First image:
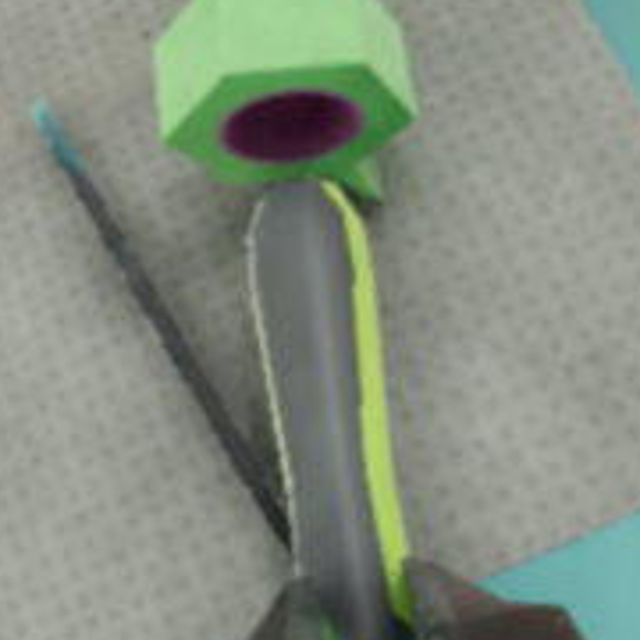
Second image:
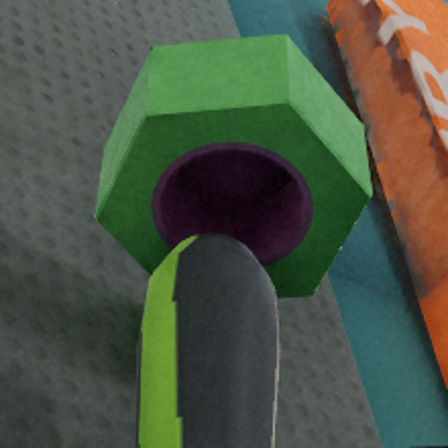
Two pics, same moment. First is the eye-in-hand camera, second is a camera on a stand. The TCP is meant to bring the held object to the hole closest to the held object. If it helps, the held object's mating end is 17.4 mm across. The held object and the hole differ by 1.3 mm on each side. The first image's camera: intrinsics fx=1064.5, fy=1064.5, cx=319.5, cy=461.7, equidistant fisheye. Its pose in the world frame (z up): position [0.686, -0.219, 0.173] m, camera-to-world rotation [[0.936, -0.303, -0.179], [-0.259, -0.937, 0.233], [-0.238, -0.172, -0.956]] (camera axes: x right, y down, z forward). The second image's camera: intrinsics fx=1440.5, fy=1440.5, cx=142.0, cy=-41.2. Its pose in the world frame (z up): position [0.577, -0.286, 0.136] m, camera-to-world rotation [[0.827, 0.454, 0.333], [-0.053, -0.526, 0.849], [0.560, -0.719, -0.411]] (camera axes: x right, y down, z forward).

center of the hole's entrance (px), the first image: x=291, y=128
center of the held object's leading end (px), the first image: x=299, y=191
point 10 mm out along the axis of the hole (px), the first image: x=299, y=186
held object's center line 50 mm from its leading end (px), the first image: x=348, y=522
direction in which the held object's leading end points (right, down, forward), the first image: [-0.14, -0.97, 0.20]
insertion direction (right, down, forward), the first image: [-0.13, -0.97, 0.21]
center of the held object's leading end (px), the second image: x=211, y=263
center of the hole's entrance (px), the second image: x=231, y=208
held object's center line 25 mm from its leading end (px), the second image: x=208, y=402
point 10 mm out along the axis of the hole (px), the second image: x=231, y=255
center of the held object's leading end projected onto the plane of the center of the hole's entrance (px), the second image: x=212, y=221
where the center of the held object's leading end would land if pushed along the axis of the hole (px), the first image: x=291, y=139
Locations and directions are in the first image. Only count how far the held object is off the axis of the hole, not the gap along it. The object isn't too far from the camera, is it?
Yes, it is.
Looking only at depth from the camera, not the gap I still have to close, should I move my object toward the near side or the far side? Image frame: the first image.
Toward the near side.
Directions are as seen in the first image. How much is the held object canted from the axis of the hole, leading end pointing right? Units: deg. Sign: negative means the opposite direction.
0
